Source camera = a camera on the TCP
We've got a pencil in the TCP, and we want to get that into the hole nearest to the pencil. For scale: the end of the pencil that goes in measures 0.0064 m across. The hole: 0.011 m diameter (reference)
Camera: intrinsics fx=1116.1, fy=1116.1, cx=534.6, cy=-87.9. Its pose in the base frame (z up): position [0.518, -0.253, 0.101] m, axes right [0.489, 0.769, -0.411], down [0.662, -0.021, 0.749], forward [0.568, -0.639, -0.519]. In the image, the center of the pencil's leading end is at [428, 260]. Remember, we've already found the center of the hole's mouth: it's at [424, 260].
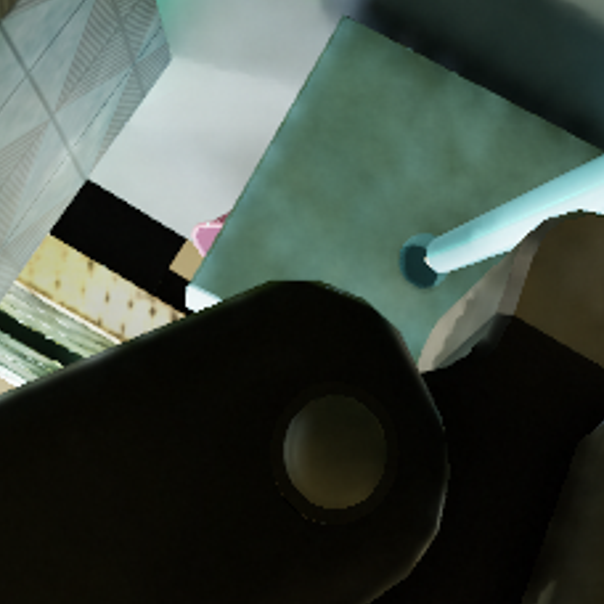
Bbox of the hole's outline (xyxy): [398, 233, 450, 288]
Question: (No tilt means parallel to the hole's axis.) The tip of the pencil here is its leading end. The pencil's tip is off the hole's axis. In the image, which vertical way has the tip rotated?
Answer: Up
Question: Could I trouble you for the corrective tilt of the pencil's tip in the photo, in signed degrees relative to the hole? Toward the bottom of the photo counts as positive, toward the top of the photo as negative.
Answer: +4°
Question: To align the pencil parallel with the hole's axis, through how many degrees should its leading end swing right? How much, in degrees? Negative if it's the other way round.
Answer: 1
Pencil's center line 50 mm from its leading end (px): [491, 233]
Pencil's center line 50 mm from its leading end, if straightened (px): [487, 210]
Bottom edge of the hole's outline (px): [423, 288]
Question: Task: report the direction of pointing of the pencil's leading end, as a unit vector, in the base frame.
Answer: [0.60, -0.80, -0.06]
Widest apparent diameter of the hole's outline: 55 px
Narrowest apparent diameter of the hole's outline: 52 px
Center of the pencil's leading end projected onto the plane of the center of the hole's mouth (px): [427, 261]
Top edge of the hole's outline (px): [426, 233]
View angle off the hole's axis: 15°
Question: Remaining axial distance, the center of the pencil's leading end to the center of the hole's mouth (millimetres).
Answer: Hard to tell when looking along the axis: about 0 to 7 mm. A side view would help.
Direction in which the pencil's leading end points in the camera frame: [-0.30, 0.37, 0.88]
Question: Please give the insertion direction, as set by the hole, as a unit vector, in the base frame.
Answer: [0.64, -0.77, 0.00]
